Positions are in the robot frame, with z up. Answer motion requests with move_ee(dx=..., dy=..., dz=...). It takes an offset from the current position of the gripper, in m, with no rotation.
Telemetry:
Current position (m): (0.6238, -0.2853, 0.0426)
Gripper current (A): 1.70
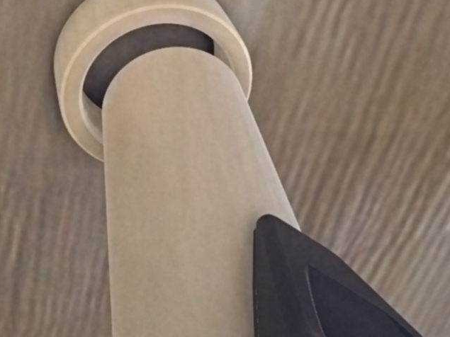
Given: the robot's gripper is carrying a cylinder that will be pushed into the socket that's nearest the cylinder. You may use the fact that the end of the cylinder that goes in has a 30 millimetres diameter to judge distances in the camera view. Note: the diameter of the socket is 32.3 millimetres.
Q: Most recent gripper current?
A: 1.70 A
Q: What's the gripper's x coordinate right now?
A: 0.6238
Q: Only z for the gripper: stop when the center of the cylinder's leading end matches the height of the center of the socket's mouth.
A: move_ee(dx=0.0000, dy=0.0000, dz=-0.0043)
